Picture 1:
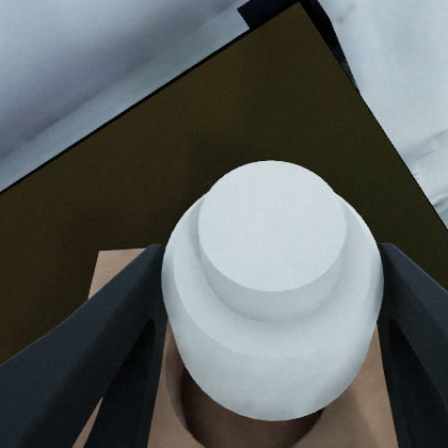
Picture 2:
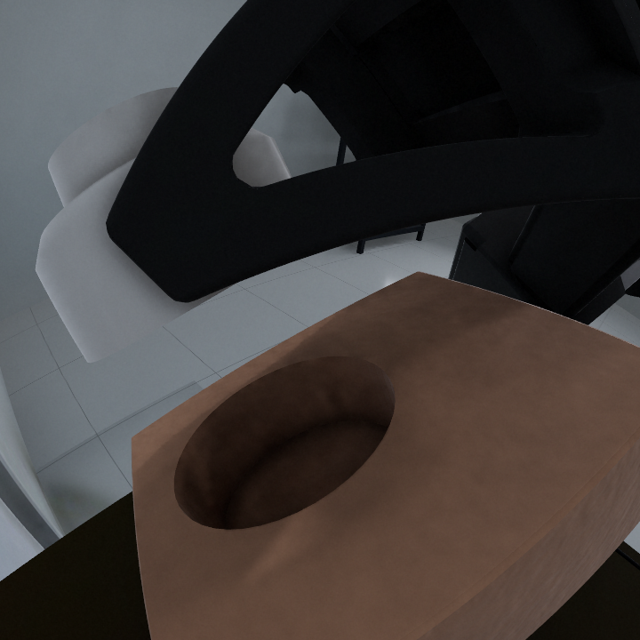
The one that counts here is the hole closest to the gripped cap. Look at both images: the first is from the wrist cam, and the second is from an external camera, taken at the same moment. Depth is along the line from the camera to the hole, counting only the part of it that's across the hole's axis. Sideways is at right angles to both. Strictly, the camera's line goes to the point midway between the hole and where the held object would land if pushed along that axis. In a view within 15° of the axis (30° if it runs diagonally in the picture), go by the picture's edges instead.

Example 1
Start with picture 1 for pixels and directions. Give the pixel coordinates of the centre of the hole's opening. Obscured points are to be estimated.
(249, 353)
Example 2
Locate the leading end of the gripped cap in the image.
(271, 303)
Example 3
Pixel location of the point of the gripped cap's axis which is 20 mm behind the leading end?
(271, 257)
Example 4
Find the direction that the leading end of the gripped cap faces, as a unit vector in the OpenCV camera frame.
[0.03, 0.69, 0.72]
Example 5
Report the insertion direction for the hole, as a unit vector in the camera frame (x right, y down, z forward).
[0.08, 0.69, 0.72]
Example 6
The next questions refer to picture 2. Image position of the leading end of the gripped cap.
(196, 285)
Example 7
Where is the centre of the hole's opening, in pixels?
(276, 427)
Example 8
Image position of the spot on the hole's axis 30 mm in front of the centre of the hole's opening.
(202, 294)
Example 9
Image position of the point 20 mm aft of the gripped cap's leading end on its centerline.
(148, 190)
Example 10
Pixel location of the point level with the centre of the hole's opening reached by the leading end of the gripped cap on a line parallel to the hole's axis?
(264, 410)
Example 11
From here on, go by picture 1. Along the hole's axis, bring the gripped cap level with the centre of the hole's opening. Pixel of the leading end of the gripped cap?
(278, 352)
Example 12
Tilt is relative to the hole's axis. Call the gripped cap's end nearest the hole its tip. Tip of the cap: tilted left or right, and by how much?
Left by 3°
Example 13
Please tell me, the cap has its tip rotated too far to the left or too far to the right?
Too far to the left.
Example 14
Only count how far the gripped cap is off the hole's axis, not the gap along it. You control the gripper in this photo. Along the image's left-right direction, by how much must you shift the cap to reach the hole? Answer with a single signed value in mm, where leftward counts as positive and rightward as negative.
+8 mm
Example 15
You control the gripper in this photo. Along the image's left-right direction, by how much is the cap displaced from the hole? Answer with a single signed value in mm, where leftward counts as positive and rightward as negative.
-8 mm
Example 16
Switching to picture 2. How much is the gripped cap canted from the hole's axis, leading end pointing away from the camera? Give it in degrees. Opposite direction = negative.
-3
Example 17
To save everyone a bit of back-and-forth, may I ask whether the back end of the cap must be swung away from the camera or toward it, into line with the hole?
Toward
